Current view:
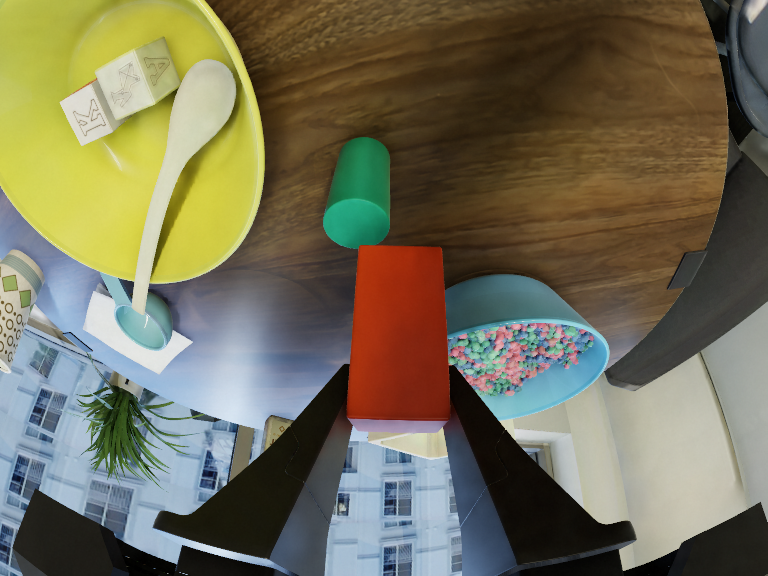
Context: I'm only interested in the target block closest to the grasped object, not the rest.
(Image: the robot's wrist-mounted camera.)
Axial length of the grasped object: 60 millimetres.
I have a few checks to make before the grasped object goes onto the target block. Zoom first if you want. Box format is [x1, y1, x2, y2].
[260, 150, 620, 510]
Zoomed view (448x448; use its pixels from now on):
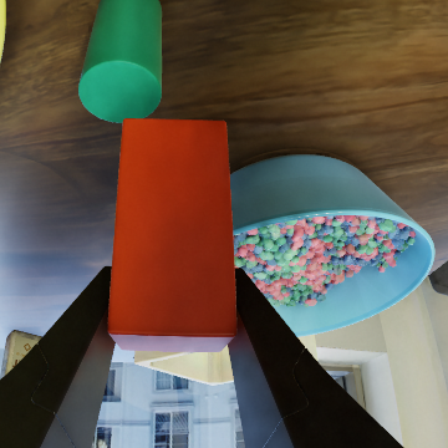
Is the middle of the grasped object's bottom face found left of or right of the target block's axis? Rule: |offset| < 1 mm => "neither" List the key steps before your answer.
Leading end at [174, 146], target block at [119, 94]
Gap along the axis ≈ 22.4 mm
Pushed straight on, it lands at [174, 98]
Its miss has a component of 55.0 px right
Scale that way ≈ 2.94 px/mm
Offset = 55.0 / 2.94 = 18.7 mm
Answer: Right
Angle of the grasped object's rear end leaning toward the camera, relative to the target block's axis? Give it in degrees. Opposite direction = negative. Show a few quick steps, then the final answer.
Leading end at [174, 146]
50 mm back along its center line: [171, 309]
If it were straight, that would be at [174, 298]
The difference has a component of 14.5 px away from the camera
At about 1.59 px/mm, that's 14.5 / 1.59 = 9.1 mm
Its rear end leans asin(9.1 / 50) = 10° that way, so its leading end points toward the camera
Answer: -10
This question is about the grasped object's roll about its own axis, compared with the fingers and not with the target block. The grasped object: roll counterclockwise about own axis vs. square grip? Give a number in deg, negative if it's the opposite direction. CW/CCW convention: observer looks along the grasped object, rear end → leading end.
0
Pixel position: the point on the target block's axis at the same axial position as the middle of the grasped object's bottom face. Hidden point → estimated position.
[113, 141]
